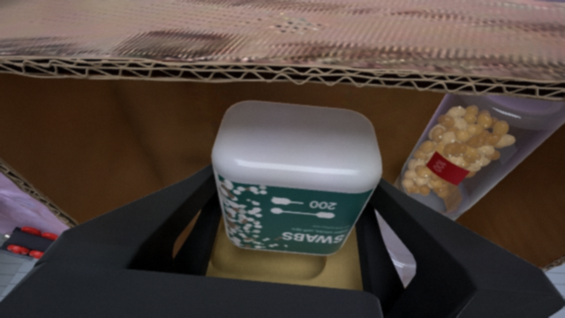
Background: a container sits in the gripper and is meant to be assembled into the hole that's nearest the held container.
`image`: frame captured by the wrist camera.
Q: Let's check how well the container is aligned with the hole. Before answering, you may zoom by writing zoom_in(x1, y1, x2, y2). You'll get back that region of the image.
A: zoom_in(160, 28, 450, 318)
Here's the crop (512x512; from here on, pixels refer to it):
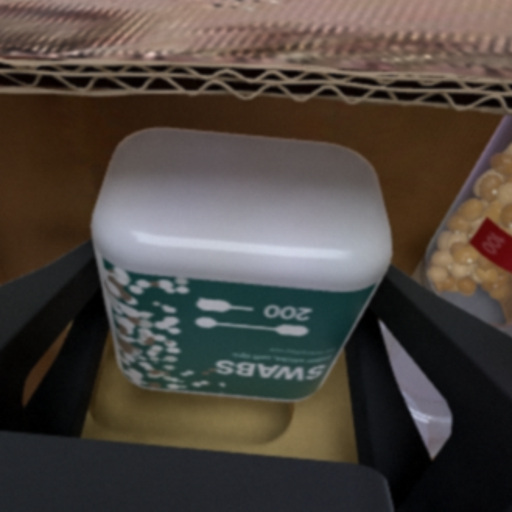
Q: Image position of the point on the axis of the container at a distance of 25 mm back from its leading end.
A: (230, 285)
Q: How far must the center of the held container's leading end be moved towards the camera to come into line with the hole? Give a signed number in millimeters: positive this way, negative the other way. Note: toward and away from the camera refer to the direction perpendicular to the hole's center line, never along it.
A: 7.6
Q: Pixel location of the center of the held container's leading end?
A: (223, 331)
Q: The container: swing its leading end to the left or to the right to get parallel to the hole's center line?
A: Right
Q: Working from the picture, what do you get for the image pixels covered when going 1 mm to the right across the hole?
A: 3.1
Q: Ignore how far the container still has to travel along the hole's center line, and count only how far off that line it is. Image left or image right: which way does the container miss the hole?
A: Image right
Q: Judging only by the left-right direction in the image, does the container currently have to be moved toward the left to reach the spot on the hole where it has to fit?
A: Yes
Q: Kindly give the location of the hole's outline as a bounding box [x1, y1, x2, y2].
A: [86, 309, 294, 445]
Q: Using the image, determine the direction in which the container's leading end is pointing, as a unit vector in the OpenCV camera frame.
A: [-0.07, 0.66, 0.75]
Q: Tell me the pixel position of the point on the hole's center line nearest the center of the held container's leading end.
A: (191, 355)
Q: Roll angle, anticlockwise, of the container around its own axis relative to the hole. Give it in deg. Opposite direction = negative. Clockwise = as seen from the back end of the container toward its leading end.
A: 1
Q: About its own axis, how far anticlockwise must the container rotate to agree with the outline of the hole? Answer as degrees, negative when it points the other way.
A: -1
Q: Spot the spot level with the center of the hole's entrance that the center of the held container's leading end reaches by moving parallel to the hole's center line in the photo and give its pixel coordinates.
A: (222, 348)
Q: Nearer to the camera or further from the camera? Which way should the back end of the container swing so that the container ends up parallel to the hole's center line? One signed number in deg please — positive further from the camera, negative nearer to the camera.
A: -1
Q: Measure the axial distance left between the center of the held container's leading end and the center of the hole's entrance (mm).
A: 11.0
